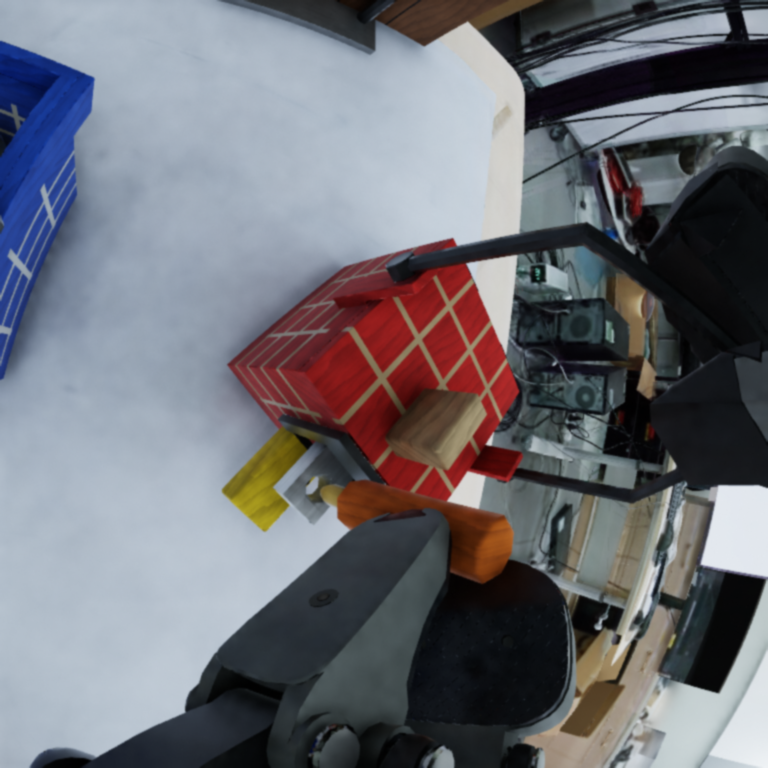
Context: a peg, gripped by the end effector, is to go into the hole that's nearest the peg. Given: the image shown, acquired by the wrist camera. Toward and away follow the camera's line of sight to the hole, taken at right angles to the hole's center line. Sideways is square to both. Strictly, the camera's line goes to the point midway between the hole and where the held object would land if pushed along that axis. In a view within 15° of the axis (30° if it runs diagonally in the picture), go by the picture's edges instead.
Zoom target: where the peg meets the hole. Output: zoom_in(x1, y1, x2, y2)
zoom_in(290, 440, 400, 550)
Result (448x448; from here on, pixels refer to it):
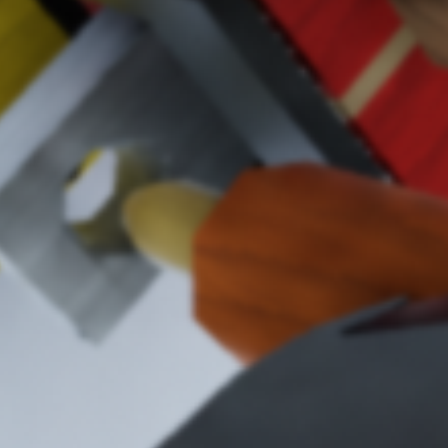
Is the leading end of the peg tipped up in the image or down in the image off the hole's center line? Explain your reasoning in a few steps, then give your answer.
Leading end at (139, 210)
20 mm back along its center line: (314, 276)
If it were straight, that would be at (308, 298)
The difference has a component of 21.7 px up in the image
At about 15.76 px/mm, that's 21.7 / 15.76 = 1.4 mm
Its back end leans asin(1.4 / 20) = 4° that way, so its leading end points down in the image
Final answer: down
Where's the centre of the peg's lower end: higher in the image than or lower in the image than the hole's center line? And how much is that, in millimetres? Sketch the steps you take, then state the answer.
Leading end at (139, 210), hole at (115, 199)
Gap along the axis ≈ 3.2 mm
Pushed straight in, it lands at (116, 197)
Its miss has a component of 2.4 px up in the image
Scale that way ≈ 13.38 px/mm
Offset = 2.4 / 13.38 = 0.2 mm
Final answer: 0.2 mm higher
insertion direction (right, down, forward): [-0.64, -0.07, 0.76]
